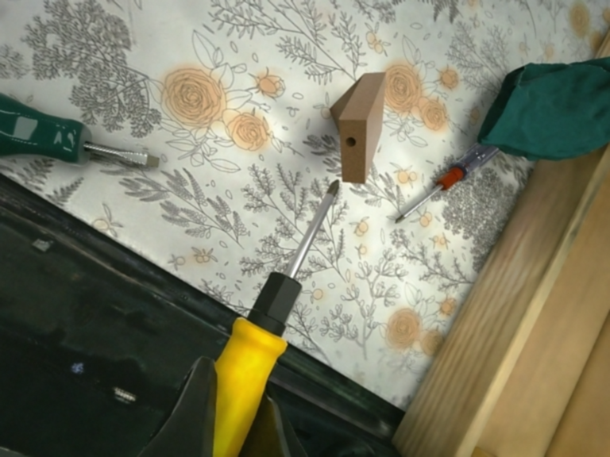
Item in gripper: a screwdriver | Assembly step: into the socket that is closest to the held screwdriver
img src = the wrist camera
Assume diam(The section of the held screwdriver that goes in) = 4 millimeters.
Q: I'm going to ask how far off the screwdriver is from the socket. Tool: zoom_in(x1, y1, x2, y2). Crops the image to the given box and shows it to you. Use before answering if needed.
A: zoom_in(250, 70, 410, 230)
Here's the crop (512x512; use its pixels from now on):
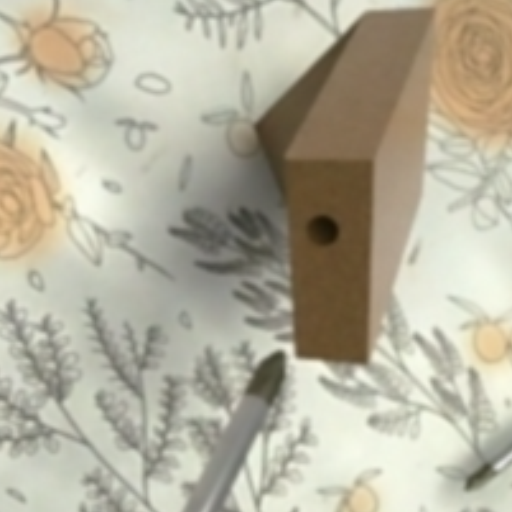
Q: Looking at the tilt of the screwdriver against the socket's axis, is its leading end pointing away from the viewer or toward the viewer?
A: toward
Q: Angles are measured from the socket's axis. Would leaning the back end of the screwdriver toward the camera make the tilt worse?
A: No
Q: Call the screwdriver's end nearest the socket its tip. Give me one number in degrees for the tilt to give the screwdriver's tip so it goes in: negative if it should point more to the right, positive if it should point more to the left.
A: +3°
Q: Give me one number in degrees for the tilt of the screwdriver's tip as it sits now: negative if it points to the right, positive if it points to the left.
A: -3°
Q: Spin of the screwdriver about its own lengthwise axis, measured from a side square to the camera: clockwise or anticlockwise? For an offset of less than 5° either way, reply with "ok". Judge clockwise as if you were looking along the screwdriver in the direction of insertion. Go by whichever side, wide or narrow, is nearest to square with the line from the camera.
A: anticlockwise
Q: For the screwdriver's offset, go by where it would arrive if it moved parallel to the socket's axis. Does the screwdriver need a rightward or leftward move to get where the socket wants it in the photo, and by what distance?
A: Leftward, 1.5 mm
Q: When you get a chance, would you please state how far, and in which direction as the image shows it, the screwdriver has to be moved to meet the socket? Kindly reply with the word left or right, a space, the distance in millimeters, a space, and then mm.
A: left 1.5 mm
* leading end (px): [281, 351]
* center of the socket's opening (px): [322, 230]
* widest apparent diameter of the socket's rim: 33 px
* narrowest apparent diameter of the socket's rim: 30 px
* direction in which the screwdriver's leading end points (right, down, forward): [0.43, -0.83, 0.37]
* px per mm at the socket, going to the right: 6.6
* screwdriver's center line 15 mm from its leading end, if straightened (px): [249, 428]
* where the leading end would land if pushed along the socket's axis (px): [331, 235]
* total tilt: 16°
